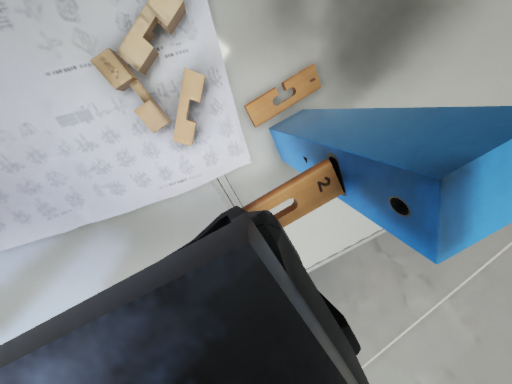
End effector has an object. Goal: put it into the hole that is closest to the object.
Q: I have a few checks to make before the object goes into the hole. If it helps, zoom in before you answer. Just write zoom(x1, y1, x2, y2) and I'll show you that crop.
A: zoom(250, 90, 380, 220)
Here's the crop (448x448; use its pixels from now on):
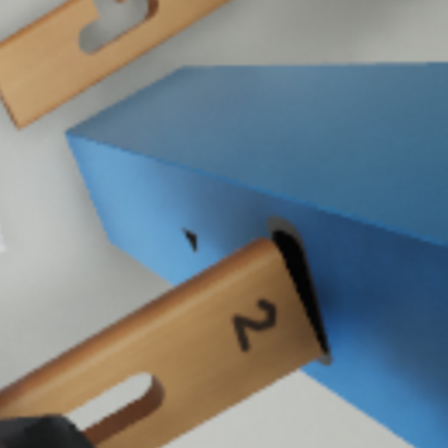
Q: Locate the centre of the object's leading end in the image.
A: [290, 297]
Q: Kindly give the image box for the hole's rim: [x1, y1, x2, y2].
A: [273, 230, 326, 353]
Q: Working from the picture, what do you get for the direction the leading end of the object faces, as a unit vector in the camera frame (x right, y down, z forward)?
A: [0.86, -0.51, -0.07]
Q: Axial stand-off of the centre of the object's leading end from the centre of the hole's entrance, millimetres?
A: 2.2 mm
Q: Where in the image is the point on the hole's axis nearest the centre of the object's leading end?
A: [290, 299]
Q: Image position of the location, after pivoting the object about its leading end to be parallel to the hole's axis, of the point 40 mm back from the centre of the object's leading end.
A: [113, 395]
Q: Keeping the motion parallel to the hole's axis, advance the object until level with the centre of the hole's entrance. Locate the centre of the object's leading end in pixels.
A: [300, 292]
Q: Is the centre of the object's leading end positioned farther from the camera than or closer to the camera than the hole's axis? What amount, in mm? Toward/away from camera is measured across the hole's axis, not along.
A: closer, 0.3 mm
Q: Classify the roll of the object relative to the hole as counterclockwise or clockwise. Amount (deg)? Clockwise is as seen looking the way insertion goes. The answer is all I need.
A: counterclockwise, 8.0°
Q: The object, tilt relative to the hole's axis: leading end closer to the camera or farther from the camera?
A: closer
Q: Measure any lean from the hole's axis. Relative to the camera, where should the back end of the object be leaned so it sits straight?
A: Toward the camera
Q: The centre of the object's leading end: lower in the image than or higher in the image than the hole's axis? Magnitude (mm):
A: higher, 0.3 mm
